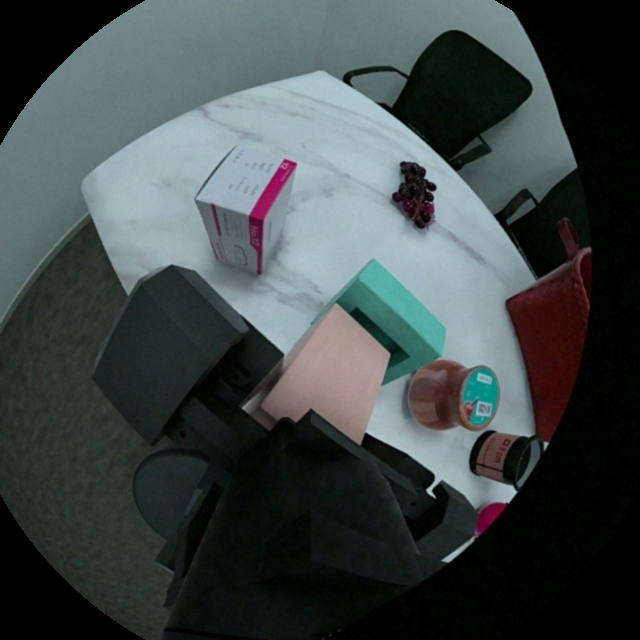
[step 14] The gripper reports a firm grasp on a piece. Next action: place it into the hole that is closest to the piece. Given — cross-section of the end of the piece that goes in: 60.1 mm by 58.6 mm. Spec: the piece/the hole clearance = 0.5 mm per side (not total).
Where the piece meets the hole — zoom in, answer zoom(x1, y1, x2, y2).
zoom(250, 280, 440, 470)
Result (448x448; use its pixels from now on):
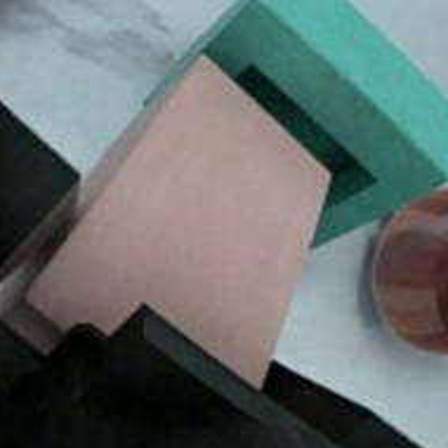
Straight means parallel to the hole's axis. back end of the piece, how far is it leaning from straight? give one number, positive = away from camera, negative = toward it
-8°
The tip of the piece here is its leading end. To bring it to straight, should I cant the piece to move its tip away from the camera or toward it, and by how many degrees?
Tip toward the camera, 8°
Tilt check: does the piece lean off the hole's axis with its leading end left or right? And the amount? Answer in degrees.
2° left
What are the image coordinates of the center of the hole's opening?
(266, 160)
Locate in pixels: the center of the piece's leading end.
(217, 157)
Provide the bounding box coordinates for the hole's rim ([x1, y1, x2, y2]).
[164, 62, 380, 236]
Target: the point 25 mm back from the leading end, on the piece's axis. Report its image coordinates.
(191, 203)
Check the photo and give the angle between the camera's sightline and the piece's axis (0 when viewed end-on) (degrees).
43
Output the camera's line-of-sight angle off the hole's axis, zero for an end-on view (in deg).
48
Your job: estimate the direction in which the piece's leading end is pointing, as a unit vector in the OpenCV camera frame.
[0.39, -0.52, 0.76]
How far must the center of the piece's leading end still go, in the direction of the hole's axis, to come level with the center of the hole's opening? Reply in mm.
11.2 mm
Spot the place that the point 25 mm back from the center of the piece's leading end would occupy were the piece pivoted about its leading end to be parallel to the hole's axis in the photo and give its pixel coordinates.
(185, 207)
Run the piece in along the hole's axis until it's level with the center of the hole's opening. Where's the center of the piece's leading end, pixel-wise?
(229, 137)
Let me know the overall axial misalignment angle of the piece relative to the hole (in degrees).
8
